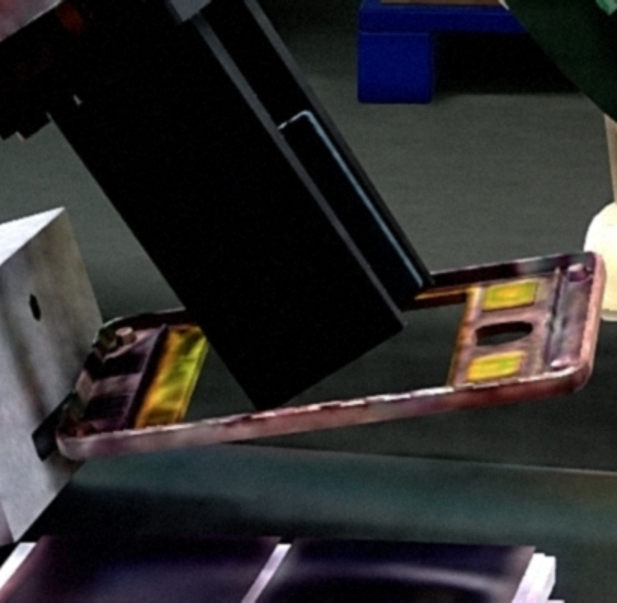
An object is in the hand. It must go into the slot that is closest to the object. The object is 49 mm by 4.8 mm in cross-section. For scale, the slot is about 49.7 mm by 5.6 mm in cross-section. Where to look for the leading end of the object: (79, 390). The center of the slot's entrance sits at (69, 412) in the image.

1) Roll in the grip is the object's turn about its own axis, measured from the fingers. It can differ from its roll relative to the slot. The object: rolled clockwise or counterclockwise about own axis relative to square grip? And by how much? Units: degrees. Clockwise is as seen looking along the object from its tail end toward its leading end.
counterclockwise, 13 degrees
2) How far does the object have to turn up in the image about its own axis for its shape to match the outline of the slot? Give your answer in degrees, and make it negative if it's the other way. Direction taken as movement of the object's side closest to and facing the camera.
13
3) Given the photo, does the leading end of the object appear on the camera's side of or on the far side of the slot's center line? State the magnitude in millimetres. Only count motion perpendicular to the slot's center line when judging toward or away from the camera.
far side, 1.2 mm
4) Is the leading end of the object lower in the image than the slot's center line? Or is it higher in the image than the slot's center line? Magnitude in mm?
higher, 3.4 mm
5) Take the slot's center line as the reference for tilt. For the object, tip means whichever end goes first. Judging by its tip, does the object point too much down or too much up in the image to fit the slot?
up
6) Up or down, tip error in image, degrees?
Up 7°
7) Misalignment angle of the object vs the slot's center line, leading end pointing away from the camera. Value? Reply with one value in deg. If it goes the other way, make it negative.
-1
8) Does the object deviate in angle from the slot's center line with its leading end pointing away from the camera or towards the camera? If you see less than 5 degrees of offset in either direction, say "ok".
ok
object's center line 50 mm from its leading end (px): (347, 353)
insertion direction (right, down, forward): [-0.94, 0.25, 0.23]
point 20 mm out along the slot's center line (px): (172, 385)
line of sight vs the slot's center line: 72 degrees
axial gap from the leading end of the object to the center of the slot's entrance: 2.6 mm
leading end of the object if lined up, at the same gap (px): (82, 409)
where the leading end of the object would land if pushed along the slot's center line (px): (66, 394)
